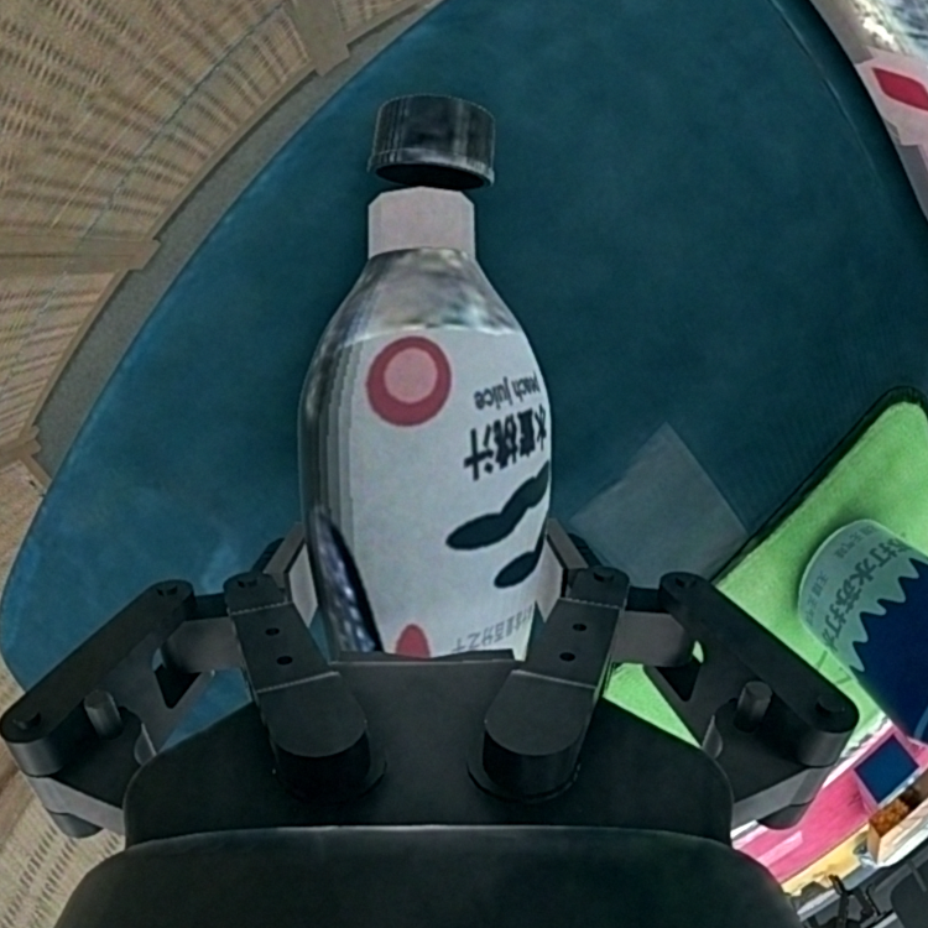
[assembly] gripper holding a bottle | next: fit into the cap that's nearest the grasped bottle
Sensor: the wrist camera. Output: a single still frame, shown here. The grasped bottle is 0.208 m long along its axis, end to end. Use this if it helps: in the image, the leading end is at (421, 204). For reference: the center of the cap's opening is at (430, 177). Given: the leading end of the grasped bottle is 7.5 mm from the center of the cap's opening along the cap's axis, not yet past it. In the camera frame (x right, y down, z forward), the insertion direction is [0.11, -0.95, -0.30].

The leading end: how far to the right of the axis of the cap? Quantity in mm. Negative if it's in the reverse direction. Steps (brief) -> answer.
Leading end at (421, 204), cap at (430, 177)
Gap along the axis ≈ 7.5 mm
Pushed straight in, it lands at (424, 178)
Its miss has a component of 6.1 px to the left
Scale that way ≈ 3.73 px/mm
Offset = 6.1 / 3.73 = 1.6 mm
So: -1.6
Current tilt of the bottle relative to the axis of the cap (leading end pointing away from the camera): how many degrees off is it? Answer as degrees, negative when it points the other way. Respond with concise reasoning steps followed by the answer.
If it were straight, the bottle would be seen about 79° from end-on
It's seen about 72° from end-on
Its tail end leans 79 - 72 = 7° nearer to the camera, so its leading end points further from the camera
So: 7
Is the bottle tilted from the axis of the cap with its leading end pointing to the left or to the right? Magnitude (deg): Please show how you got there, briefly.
Leading end at (421, 204)
50 mm back along its center line: (424, 386)
If it were straight, that would be at (402, 382)
The difference has a component of 21.6 px to the right
At about 3.67 px/mm, that's 21.6 / 3.67 = 5.9 mm
Its tail end leans asin(5.9 / 50) = 7° that way, so its leading end points to the left
So: Left, 7°
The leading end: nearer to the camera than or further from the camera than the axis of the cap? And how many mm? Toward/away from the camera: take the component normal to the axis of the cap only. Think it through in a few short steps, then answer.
Leading end at (421, 204), cap at (430, 177)
Gap along the axis ≈ 7.5 mm
Pushed straight in, it lands at (424, 178)
Its miss has a component of 1.3 px further from the camera
Scale that way ≈ 0.84 px/mm
Offset = 1.3 / 0.84 = 1.5 mm
So: Further, 1.5 mm
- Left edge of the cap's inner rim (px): (375, 172)
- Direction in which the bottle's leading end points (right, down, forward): [-0.02, -0.98, -0.18]
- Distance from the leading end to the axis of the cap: 2.2 mm
